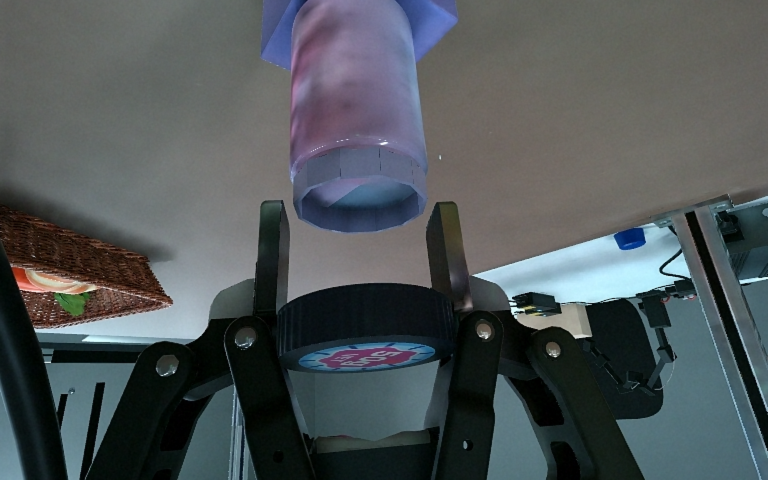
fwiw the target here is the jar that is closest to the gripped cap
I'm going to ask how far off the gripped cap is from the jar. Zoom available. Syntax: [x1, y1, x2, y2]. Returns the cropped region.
[280, 130, 620, 470]
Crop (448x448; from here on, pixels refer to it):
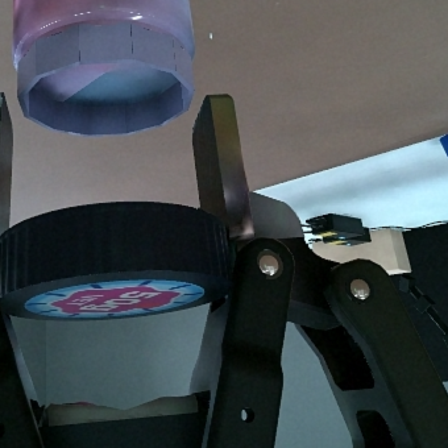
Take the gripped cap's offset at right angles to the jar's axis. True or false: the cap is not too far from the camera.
True
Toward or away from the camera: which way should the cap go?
Away from the camera
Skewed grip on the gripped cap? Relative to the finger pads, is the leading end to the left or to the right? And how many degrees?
left, 1 degree
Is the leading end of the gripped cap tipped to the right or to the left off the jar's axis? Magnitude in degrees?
left, 1 degree
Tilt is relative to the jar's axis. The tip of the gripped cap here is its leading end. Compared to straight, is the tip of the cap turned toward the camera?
No
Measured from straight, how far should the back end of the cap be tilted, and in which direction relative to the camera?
5°, away from the camera
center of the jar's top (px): (106, 104)
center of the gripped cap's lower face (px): (112, 240)
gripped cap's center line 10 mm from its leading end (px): (115, 284)
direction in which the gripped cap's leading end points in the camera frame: [-0.08, -0.89, 0.45]
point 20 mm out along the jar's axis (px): (110, 177)
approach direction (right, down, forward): [-0.07, -0.93, 0.36]
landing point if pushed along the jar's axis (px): (105, 99)
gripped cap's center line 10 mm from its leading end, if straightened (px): (114, 285)
